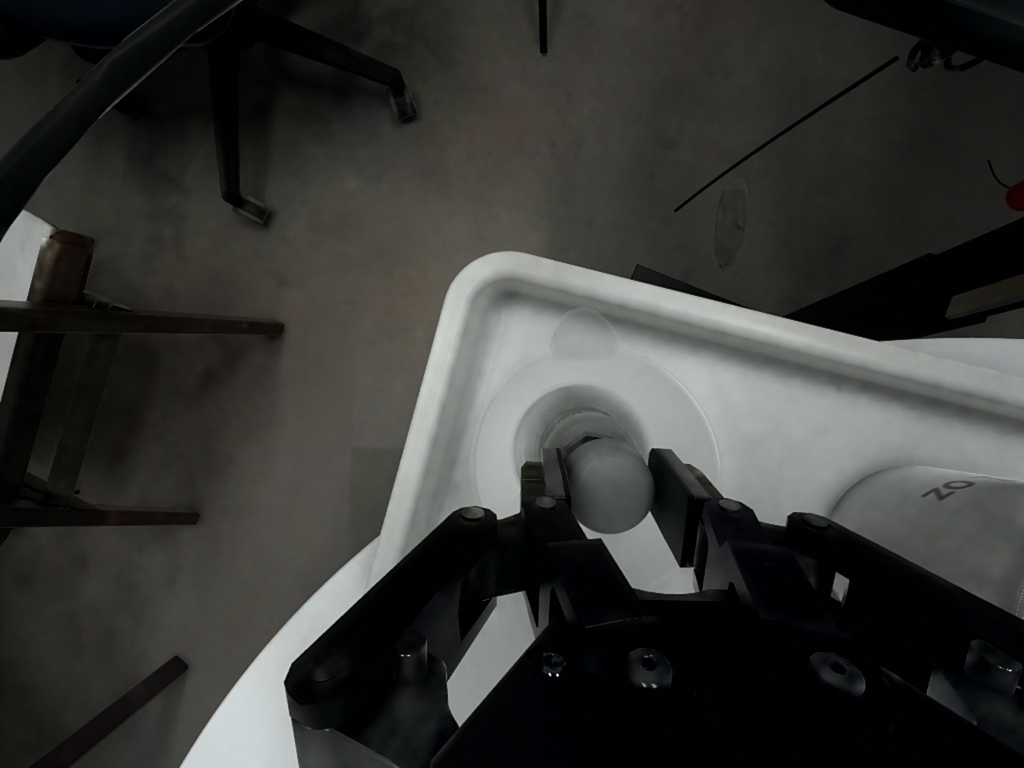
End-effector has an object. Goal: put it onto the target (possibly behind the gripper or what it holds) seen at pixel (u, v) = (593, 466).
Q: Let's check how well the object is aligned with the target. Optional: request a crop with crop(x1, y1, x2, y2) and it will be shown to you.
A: crop(480, 380, 670, 570)
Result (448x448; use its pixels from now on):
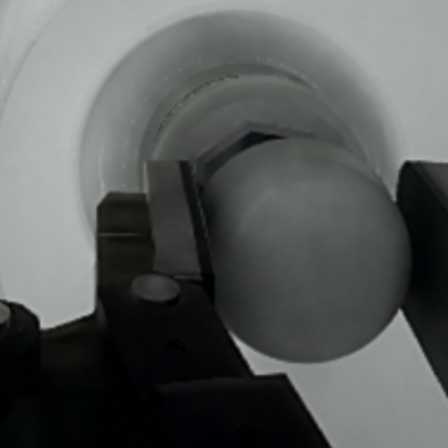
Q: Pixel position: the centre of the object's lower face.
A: (294, 243)
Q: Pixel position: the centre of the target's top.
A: (268, 204)
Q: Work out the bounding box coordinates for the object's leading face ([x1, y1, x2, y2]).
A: [188, 138, 401, 347]
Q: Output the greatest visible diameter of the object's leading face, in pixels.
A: 215 px
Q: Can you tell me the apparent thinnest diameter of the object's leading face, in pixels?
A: 209 px
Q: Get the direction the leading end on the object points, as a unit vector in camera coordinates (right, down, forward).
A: [0.00, -0.07, 1.00]
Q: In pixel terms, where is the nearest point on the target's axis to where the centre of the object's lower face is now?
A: (271, 207)
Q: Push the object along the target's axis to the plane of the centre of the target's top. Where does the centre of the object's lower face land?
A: (291, 239)
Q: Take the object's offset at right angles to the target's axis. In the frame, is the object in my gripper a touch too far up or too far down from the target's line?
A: down
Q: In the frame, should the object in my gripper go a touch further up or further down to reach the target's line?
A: up
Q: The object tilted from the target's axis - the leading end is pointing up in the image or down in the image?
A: Up
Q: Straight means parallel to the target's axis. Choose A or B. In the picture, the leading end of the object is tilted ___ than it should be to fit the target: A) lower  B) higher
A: B
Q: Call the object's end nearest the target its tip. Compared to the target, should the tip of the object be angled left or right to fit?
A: Right.
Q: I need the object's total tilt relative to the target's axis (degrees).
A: 10°
